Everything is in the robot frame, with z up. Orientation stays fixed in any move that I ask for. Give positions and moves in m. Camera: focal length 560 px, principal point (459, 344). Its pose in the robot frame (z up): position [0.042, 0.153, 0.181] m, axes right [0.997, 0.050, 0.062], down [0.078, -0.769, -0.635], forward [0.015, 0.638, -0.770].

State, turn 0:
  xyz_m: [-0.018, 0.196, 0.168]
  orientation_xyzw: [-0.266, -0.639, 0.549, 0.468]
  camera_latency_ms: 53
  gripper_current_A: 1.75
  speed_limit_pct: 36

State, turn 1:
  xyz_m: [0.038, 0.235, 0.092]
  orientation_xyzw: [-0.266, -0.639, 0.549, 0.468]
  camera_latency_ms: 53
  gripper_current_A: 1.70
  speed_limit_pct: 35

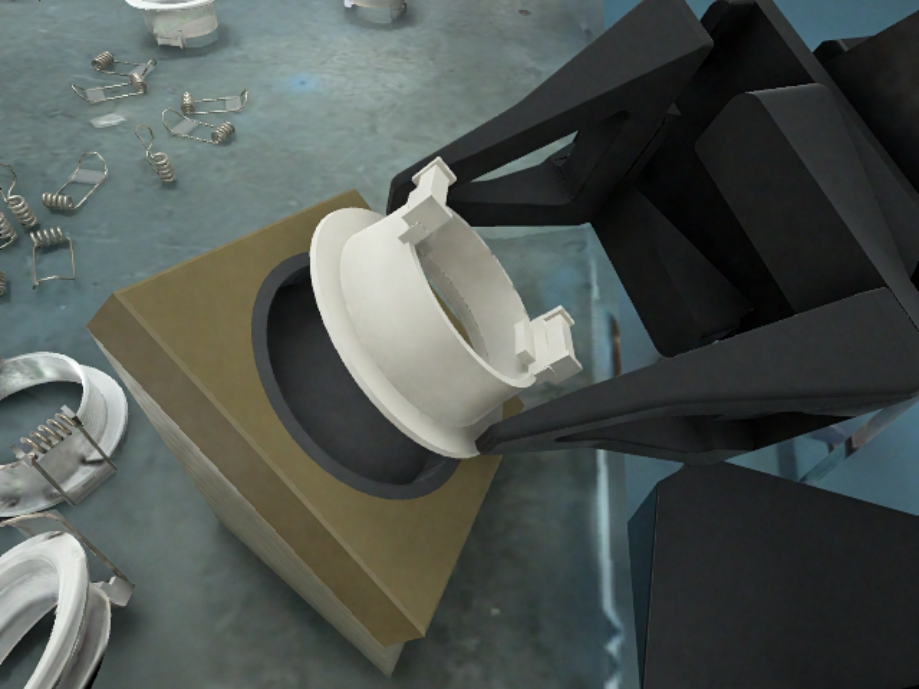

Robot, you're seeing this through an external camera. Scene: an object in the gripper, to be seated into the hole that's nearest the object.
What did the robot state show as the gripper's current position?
[0.038, 0.235, 0.092]
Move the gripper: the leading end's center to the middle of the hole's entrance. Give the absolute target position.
[0.027, 0.240, 0.071]
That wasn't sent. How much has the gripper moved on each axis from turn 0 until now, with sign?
[0.056, 0.039, -0.076]
